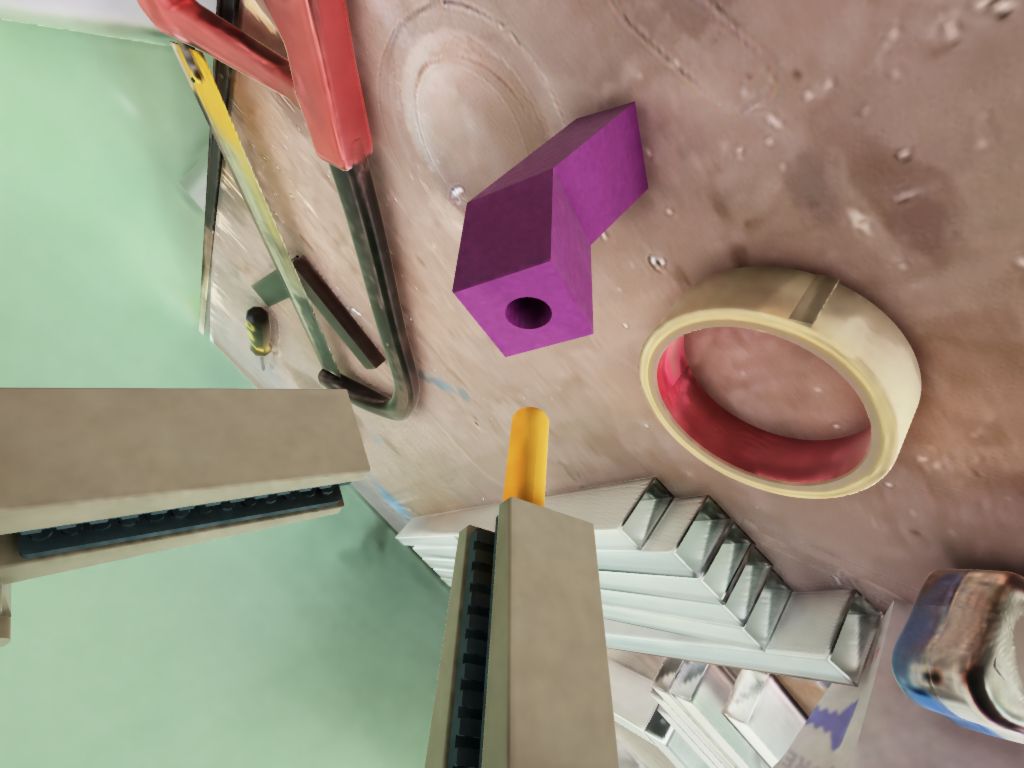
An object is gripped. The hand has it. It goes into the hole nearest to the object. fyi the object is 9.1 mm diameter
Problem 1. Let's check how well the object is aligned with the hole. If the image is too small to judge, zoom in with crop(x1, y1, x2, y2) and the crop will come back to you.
crop(330, 240, 700, 610)
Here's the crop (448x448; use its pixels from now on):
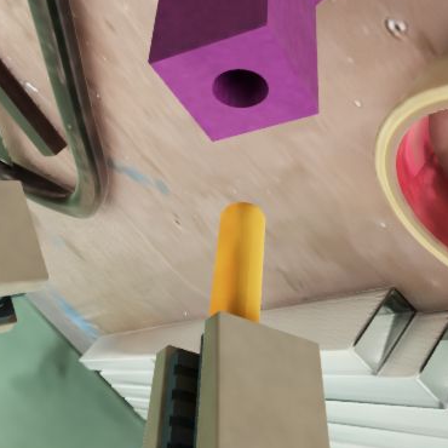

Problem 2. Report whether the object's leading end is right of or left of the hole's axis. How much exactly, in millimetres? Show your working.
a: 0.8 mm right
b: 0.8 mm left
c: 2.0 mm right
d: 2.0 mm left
Leading end at (243, 208), hole at (240, 89)
Gap along the axis ≈ 29.7 mm
Pushed straight in, it lands at (248, 98)
Its miss has a component of 8.9 px right
Scale that way ≈ 4.4 px/mm
Offset = 8.9 / 4.4 = 2.0 mm
Answer: c

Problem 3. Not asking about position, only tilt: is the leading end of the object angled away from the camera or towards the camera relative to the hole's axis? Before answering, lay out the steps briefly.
If it were straight, the object would be seen about 58° from end-on
It's seen about 52° from end-on
Its rear end leans 58 - 52 = 6° towards the camera, so its leading end points away from the camera
Answer: away

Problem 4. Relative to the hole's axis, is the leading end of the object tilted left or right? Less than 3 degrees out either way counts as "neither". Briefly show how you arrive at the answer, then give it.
Leading end at (243, 208)
20 mm back along its center line: (236, 294)
If it were straight, that would be at (239, 299)
The difference has a component of 3.5 px left
At about 5.4 px/mm, that's 3.5 / 5.4 = 0.6 mm
Its rear end leans asin(0.6 / 20) = 2° that way, so its leading end points right
Answer: neither

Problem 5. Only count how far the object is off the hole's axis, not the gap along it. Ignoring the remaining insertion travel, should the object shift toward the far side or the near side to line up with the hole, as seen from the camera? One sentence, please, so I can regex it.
It should shift toward the near side.

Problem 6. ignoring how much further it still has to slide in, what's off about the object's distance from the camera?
it's too far

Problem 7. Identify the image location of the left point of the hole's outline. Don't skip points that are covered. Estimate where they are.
(211, 87)

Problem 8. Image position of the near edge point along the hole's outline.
(241, 69)

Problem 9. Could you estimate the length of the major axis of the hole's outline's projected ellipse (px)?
57

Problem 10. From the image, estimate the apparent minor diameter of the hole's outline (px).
39

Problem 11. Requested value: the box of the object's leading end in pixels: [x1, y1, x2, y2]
[224, 196, 263, 220]

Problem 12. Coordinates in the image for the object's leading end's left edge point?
(224, 207)

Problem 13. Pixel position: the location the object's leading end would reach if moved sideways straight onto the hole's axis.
(234, 200)

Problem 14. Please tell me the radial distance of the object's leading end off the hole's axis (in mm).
3.6
